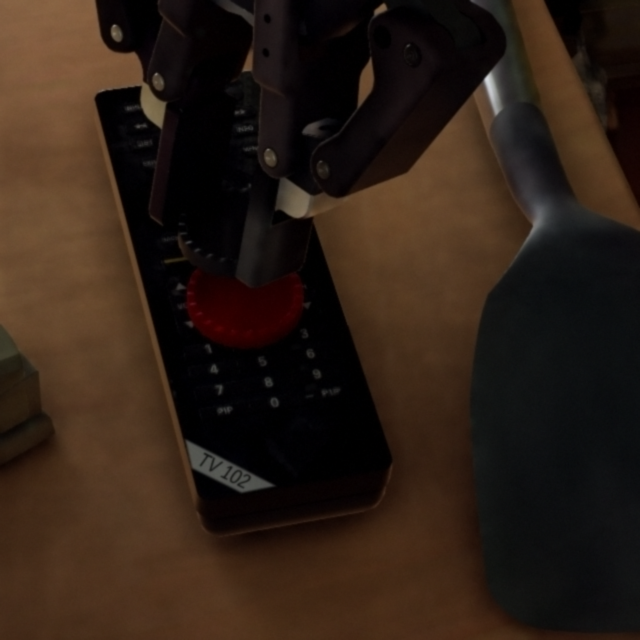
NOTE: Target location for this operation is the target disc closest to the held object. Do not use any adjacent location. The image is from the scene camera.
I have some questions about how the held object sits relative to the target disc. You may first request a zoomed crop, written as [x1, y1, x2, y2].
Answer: [100, 100, 370, 370]
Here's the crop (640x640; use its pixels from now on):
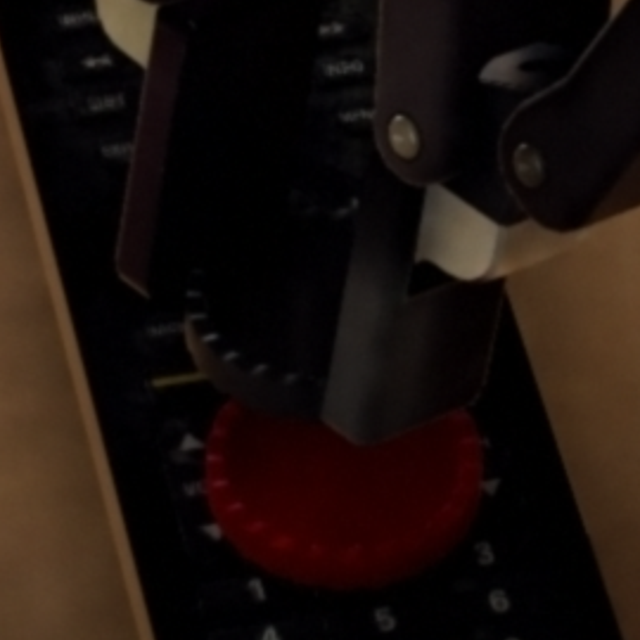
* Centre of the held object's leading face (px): [324, 334]
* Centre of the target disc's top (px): [344, 453]
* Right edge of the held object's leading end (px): [463, 337]
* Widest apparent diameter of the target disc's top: 274 px
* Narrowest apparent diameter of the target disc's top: 207 px
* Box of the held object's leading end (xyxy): [186, 245, 463, 426]
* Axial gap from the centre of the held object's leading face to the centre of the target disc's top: 11.4 mm
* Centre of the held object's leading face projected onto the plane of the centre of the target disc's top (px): [323, 398]
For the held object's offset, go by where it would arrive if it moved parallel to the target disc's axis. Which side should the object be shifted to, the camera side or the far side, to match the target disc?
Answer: The camera side, 8.7 mm.
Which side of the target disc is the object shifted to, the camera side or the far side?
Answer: The far side, 8.7 mm.
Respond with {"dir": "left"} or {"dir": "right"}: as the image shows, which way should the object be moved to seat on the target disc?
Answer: {"dir": "right"}
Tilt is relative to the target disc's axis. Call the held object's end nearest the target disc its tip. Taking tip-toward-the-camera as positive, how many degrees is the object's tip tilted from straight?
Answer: 7 degrees
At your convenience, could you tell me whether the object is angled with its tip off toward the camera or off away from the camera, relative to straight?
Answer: Toward
